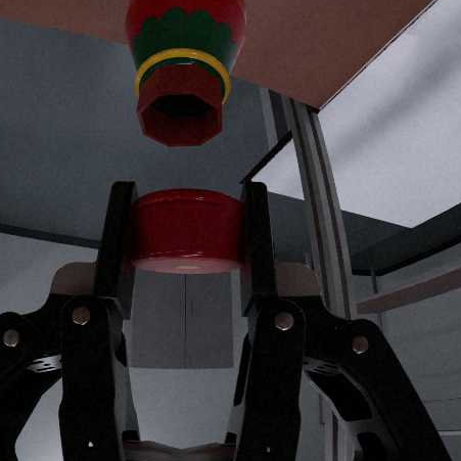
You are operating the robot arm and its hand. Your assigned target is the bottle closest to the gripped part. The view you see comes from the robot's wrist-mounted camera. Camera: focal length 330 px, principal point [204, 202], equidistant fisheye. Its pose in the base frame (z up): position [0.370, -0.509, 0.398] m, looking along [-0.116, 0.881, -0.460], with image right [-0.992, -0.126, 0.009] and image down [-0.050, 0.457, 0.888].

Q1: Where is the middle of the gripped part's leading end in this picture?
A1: [188, 208]

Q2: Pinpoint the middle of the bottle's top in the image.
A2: [180, 121]

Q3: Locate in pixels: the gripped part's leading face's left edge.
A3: [132, 206]

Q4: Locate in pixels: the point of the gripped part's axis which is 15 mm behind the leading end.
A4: [187, 254]

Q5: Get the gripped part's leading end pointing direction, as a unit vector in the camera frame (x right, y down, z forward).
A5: [0.00, -0.94, 0.33]

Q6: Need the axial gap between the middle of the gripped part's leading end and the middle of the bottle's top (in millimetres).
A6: 29 mm

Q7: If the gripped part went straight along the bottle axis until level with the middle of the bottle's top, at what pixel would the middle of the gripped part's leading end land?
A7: [190, 136]

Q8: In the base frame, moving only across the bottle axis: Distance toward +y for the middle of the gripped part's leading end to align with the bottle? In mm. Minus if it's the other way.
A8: -8

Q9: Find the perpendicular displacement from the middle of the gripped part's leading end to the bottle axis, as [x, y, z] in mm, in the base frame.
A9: [4.0, -8.0, 0.0]

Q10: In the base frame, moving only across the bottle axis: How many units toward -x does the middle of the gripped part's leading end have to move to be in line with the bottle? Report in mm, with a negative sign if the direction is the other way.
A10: -4

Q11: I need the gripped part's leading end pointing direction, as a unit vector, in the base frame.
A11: [0.00, -0.14, -0.99]

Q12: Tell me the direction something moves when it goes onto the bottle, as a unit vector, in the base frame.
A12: [0.00, 0.00, -1.00]

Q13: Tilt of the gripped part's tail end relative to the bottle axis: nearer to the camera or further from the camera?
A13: Further

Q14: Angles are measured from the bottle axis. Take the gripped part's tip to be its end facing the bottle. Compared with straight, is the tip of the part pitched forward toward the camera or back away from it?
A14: The tip is pitched forward toward the camera.

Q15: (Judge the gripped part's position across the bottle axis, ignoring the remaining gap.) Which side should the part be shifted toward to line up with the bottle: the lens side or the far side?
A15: the lens side

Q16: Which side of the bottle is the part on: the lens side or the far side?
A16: the far side
